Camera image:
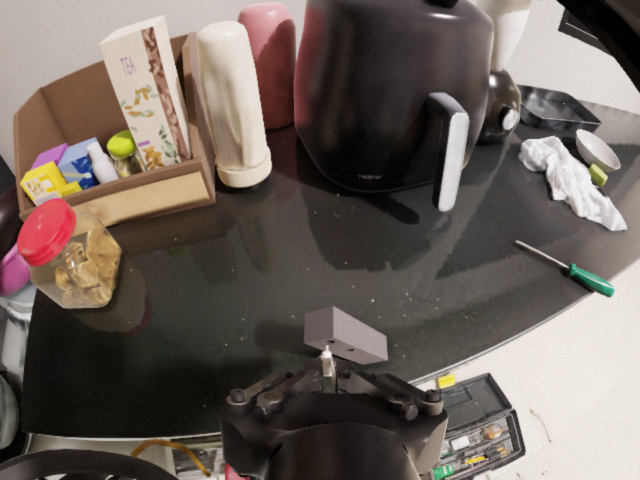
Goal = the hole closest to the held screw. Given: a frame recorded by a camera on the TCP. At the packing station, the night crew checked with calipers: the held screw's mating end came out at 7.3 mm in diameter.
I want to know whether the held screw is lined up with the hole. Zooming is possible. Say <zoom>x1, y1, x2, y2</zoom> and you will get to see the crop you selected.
<zoom>270, 320, 370, 420</zoom>
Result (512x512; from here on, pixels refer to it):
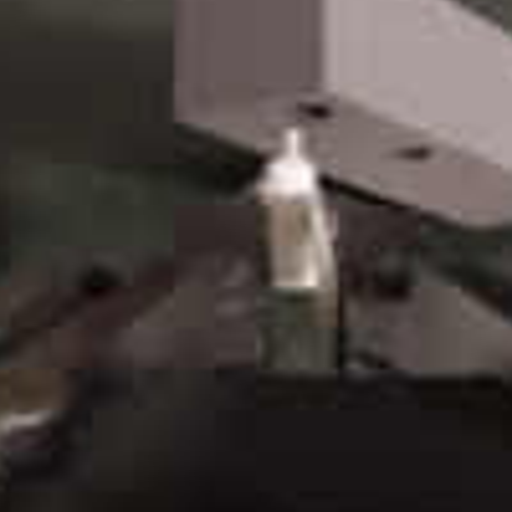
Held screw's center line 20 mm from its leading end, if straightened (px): [287, 261]
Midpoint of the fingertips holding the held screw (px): [287, 195]
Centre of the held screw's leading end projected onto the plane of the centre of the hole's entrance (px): [288, 112]
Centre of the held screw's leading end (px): [288, 129]
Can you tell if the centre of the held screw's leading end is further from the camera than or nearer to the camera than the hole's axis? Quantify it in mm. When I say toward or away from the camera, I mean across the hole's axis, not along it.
Hard to tell from this view: somewhere between 9.0 mm nearer and 2.0 mm further. A closer look or another angle would help.
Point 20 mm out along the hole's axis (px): [302, 243]
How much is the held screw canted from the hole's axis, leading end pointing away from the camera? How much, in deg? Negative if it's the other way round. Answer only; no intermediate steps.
-9
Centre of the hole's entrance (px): [303, 112]
